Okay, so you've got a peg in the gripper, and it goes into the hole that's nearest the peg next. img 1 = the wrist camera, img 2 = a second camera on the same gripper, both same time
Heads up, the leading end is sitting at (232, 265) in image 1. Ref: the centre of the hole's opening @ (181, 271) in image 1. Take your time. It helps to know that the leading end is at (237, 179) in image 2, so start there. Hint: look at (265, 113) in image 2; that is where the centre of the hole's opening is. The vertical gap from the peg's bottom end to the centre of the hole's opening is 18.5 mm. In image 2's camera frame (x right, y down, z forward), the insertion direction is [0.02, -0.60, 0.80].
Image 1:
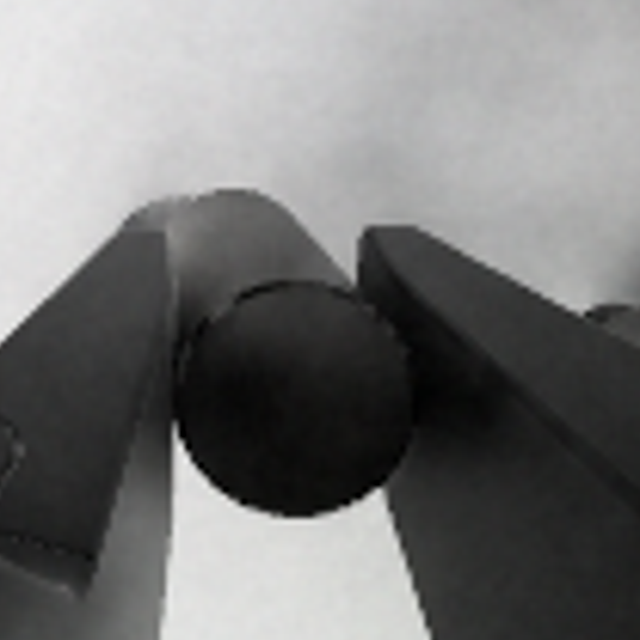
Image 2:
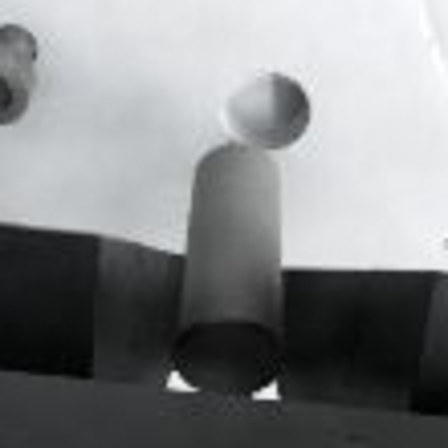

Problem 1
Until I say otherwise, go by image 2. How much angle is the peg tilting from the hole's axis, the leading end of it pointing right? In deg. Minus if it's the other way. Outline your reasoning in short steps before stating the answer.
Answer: Leading end at (237, 179)
30 mm back along its center line: (232, 279)
If it were straight, that would be at (235, 280)
The difference has a component of 3.2 px left
At about 6.32 px/mm, that's 3.2 / 6.32 = 0.5 mm
Its back end leans asin(0.5 / 30) = 1° that way, so its leading end points right
=> 1
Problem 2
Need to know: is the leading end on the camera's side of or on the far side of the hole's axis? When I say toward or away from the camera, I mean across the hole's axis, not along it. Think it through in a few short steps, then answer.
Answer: Leading end at (237, 179), hole at (265, 113)
Gap along the axis ≈ 18.5 mm
Pushed straight in, it lands at (238, 128)
Its miss has a component of 15.6 px away from the camera
Scale that way ≈ 4.48 px/mm
Offset = 15.6 / 4.48 = 3.5 mm
=> Far side
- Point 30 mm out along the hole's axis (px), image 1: (190, 330)
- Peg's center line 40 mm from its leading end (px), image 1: (279, 365)
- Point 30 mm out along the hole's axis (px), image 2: (267, 197)
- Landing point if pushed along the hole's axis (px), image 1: (221, 236)
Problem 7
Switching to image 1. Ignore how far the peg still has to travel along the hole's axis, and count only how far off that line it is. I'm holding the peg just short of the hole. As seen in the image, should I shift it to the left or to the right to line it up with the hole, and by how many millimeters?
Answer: To the left, 4.7 mm
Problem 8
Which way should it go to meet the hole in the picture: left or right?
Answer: Left
